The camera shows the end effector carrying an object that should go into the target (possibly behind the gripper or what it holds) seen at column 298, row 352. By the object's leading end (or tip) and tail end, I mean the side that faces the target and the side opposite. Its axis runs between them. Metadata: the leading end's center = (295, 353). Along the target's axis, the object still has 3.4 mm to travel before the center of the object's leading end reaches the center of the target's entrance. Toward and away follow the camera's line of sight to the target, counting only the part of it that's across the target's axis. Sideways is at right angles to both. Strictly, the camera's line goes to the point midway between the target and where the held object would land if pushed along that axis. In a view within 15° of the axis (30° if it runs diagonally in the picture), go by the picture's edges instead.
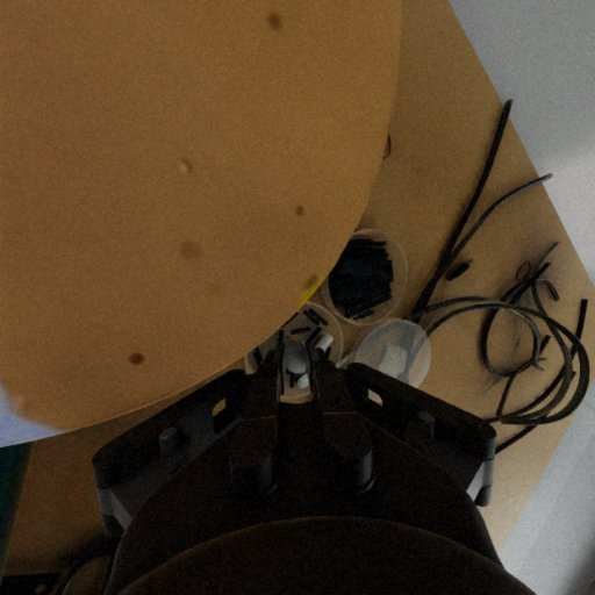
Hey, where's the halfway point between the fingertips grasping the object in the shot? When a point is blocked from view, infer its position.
(295, 357)
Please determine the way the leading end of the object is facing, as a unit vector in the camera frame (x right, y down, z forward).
[-0.04, -0.30, 0.95]
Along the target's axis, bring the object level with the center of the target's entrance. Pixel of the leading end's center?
(294, 351)
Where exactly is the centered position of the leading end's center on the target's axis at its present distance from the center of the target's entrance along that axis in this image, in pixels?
(299, 353)
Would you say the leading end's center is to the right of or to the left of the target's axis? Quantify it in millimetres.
2.8 mm left
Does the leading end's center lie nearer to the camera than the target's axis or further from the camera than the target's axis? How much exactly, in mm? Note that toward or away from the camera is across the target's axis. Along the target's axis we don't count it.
2.9 mm nearer
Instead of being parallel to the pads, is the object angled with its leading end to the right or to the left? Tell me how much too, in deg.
Can't tell exactly from this view: probably between 17° left and 16° right. I'd look again from closer, or from another side.
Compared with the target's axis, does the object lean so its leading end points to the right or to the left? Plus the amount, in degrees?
17° right
